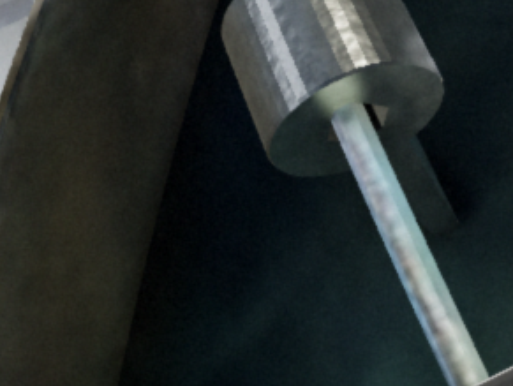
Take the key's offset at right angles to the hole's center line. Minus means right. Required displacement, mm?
-0.8 mm

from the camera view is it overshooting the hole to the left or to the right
to the left

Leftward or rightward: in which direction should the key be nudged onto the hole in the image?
Rightward

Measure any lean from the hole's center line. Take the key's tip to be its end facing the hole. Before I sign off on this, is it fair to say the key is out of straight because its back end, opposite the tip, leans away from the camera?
Yes

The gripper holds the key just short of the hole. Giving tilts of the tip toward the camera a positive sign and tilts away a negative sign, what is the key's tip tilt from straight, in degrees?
+2°

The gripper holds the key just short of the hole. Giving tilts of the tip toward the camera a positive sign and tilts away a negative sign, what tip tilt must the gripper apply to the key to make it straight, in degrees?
-2°

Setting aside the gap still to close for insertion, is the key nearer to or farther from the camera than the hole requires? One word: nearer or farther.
nearer
